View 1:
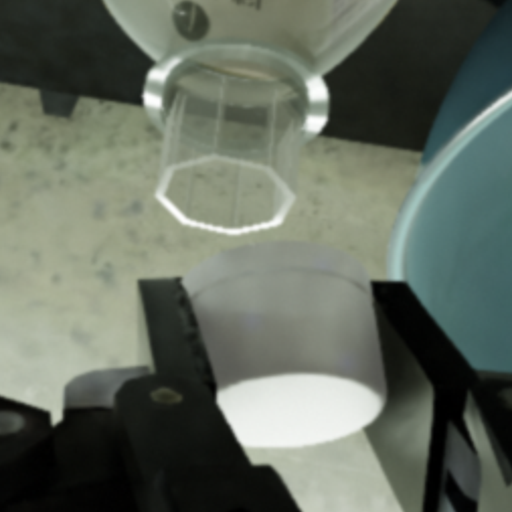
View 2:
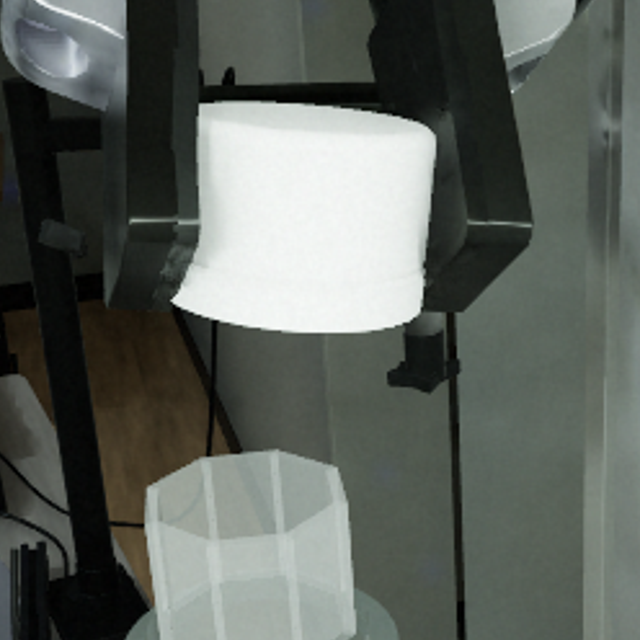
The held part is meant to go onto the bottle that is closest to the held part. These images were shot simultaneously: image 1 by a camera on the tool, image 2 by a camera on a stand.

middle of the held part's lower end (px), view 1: (272, 290)
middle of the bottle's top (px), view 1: (224, 196)
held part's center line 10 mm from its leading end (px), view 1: (279, 349)
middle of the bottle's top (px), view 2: (243, 494)
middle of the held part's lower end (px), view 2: (290, 296)
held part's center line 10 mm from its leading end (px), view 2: (297, 208)
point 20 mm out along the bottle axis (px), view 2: (227, 327)
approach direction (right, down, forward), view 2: [0.08, 0.92, 0.38]
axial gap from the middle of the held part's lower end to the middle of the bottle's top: 20.2 mm
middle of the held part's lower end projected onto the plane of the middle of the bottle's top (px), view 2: (302, 458)
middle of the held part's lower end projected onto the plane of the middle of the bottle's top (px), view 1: (280, 182)

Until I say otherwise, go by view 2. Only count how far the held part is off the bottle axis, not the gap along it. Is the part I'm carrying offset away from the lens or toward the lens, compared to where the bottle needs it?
It's offset away from the lens.

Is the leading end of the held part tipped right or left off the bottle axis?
left

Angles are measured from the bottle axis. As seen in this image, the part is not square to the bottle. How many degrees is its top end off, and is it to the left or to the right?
9 degrees, to the right

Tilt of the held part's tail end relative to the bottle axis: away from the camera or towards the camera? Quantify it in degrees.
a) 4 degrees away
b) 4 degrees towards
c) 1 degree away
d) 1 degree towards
a

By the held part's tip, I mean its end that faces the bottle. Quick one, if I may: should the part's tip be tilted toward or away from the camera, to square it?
Away

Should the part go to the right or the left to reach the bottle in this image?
The left

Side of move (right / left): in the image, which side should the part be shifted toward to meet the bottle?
Left

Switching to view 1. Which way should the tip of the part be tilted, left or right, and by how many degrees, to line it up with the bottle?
Right, 10 degrees

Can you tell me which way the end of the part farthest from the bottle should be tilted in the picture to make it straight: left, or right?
Left

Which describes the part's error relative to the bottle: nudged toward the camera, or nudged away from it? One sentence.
It's nudged toward the camera.

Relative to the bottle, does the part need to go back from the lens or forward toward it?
Back from the lens, 5.8 mm.
